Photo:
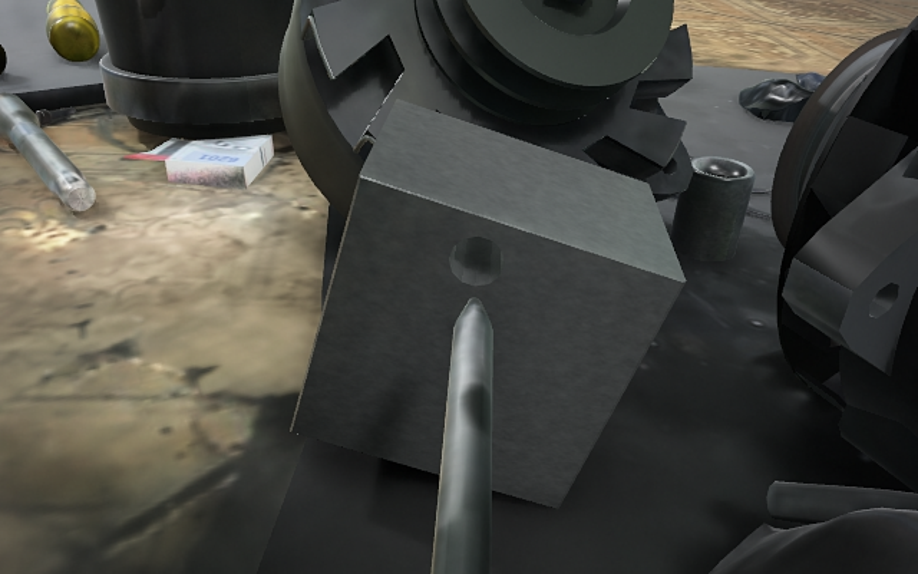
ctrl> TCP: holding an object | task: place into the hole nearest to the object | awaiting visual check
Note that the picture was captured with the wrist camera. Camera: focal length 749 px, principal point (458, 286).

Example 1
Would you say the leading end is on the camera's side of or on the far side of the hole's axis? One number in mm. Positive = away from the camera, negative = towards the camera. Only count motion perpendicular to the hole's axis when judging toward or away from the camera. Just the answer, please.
-4.8
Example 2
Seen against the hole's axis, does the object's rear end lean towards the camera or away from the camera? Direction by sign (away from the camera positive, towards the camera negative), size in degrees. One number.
-1
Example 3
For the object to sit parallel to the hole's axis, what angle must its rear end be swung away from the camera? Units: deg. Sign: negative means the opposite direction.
1
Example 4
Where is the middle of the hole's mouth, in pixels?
(476, 261)
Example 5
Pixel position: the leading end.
(474, 302)
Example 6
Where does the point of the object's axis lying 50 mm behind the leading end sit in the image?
(463, 525)
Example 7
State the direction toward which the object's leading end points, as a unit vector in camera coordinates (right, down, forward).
[0.04, -0.49, 0.87]
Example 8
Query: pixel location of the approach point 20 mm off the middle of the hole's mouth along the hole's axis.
(471, 314)
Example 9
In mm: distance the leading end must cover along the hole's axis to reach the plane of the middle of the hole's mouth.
23.6 mm
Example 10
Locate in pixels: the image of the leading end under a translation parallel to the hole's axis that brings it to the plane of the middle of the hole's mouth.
(480, 240)
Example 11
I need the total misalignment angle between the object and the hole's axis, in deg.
2 deg
